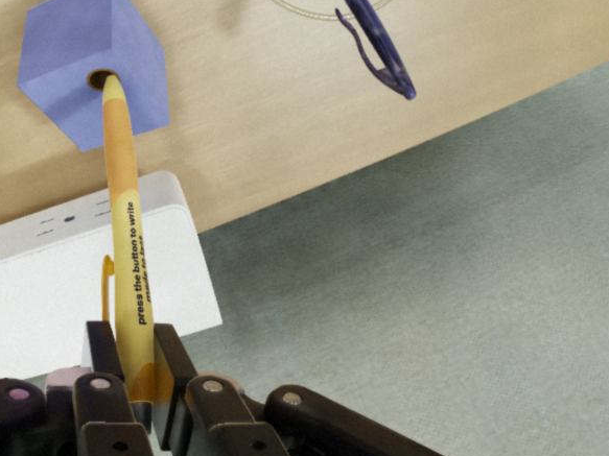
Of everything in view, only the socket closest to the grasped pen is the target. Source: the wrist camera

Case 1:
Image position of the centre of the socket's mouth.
(103, 80)

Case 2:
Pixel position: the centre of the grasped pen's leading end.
(111, 78)

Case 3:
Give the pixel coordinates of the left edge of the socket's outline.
(89, 79)

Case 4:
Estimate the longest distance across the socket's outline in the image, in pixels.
27 px

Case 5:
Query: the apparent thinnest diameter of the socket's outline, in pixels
19 px

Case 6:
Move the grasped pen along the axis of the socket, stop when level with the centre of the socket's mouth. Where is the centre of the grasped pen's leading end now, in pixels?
(111, 75)

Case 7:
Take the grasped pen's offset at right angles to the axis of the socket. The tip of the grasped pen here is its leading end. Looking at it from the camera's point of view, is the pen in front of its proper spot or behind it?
front

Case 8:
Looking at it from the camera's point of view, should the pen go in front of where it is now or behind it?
behind

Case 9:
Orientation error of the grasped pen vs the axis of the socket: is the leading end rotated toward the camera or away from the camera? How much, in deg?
away, 4°

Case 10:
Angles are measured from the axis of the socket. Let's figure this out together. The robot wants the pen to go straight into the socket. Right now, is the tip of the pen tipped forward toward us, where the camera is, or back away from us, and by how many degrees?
Back away from us, 4 degrees.
